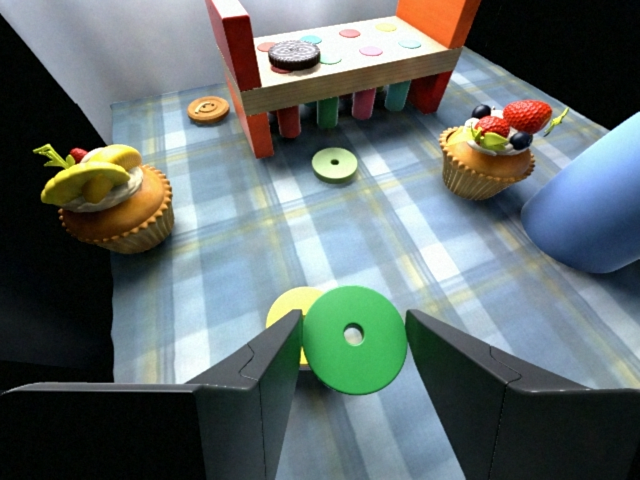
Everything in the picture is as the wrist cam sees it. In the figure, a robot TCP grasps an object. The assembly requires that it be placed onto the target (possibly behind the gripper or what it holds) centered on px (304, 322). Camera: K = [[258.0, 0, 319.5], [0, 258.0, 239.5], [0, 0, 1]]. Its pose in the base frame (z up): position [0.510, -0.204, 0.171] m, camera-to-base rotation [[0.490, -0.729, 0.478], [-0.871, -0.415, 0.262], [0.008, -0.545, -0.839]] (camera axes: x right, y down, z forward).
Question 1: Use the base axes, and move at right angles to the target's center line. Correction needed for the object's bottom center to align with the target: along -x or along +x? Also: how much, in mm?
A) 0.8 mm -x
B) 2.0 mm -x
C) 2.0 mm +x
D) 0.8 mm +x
C
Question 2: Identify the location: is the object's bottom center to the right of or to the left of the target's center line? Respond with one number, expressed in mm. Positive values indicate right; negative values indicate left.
22.4
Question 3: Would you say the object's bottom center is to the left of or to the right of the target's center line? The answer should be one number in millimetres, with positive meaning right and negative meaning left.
22.4
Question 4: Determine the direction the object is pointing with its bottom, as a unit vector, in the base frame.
[0.02, -0.02, -1.00]
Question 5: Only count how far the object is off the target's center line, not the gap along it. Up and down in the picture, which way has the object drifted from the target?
Down
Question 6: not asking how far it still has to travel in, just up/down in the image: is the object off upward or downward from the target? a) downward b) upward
a
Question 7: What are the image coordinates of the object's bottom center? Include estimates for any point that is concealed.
(352, 337)
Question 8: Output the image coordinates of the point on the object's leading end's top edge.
(349, 290)
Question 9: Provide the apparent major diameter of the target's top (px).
79 px
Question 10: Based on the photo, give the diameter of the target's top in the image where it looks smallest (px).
75 px
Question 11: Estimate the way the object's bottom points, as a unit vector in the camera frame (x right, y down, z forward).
[0.02, 0.54, 0.84]
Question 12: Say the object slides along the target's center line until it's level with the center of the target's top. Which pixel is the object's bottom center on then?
(345, 351)
